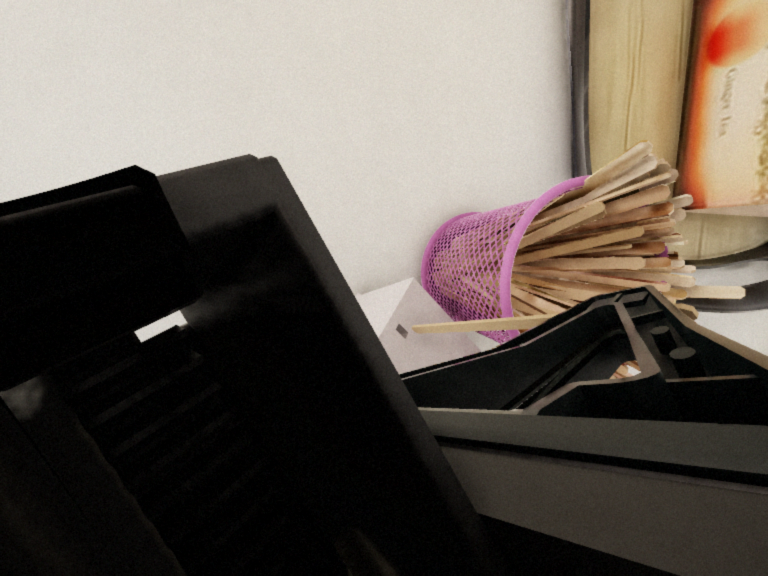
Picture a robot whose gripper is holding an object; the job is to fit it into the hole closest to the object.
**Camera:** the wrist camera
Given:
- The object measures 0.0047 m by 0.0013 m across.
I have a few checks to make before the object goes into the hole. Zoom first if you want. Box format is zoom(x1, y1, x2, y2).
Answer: zoom(380, 270, 480, 370)
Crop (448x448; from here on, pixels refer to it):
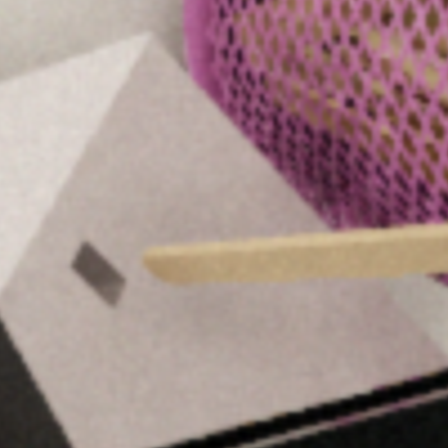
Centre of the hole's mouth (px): [99, 274]
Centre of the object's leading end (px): [152, 266]
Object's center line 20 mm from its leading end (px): [265, 259]
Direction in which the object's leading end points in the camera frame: [-0.46, 0.13, 0.88]
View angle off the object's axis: 32 deg
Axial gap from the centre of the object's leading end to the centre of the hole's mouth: 5.6 mm
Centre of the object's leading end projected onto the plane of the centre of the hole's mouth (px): [117, 272]
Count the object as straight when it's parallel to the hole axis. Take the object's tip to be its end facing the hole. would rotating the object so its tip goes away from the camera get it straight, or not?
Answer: no
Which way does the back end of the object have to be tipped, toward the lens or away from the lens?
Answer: Away from the lens
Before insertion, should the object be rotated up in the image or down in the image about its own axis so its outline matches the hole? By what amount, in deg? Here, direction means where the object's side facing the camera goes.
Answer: Hard to tell from this view: probably between 12 deg up and 20 deg down. I'd look again from closer, or from another side.
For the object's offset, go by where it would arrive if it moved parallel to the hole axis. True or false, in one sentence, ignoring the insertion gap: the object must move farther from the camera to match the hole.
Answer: False, it must not move farther from the camera.
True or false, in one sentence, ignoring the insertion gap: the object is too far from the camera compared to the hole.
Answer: True, it is too far from the camera.
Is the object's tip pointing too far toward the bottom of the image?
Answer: No
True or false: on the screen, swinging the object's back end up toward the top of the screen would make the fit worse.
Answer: False
